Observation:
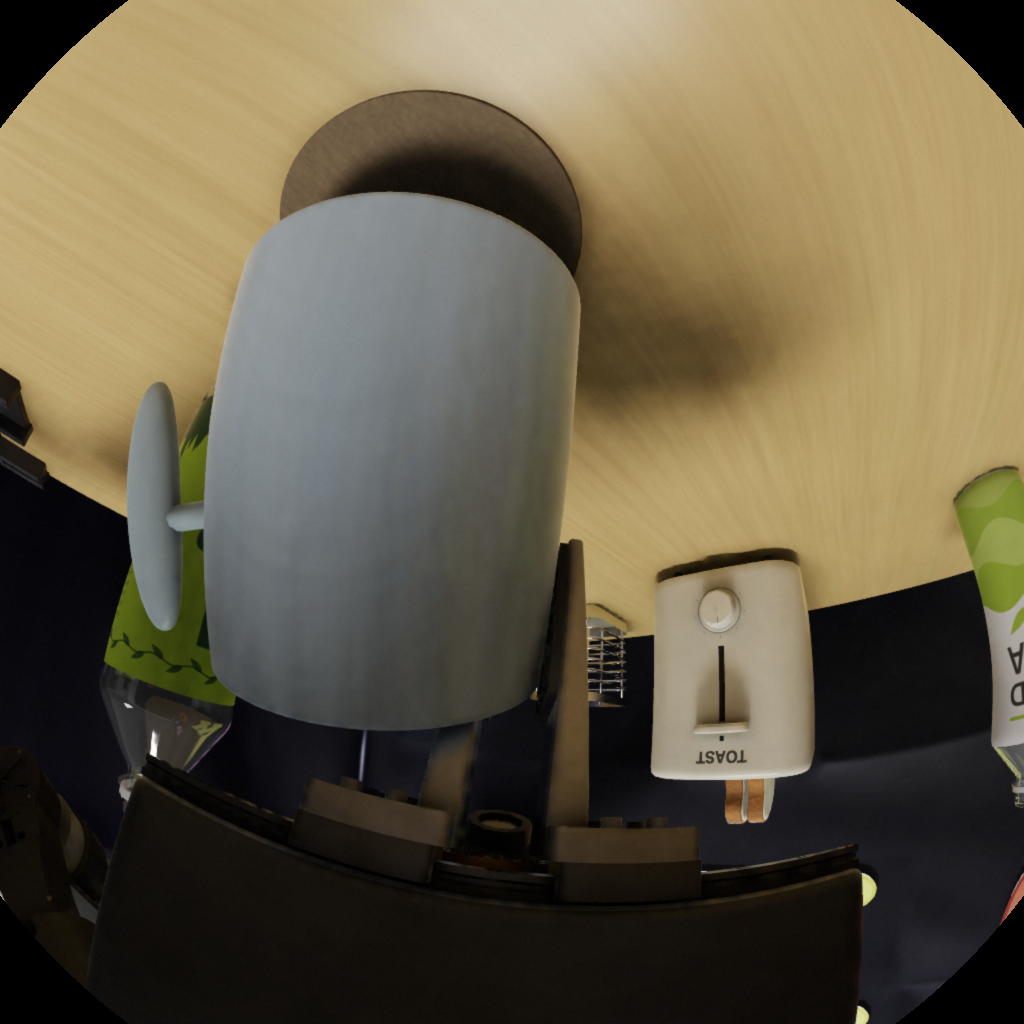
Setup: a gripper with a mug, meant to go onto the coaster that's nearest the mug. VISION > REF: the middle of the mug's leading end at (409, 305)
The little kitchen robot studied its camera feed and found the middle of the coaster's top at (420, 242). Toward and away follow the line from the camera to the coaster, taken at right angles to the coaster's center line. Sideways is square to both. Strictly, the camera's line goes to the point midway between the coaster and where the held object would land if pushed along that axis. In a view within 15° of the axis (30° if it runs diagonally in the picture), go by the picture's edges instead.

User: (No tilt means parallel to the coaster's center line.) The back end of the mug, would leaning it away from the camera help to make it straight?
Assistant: No

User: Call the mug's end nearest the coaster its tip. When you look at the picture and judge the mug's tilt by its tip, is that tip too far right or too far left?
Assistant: The tip is too far left.

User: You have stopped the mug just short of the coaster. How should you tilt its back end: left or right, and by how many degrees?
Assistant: Left, 13°
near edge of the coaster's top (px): (499, 108)
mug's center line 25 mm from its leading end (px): (396, 390)
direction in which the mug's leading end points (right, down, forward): [0.06, -0.99, 0.08]
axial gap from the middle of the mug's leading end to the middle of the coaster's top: 33.4 mm
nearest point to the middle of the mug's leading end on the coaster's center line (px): (389, 299)
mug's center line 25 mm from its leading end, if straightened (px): (382, 368)
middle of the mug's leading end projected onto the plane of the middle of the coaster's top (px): (436, 247)
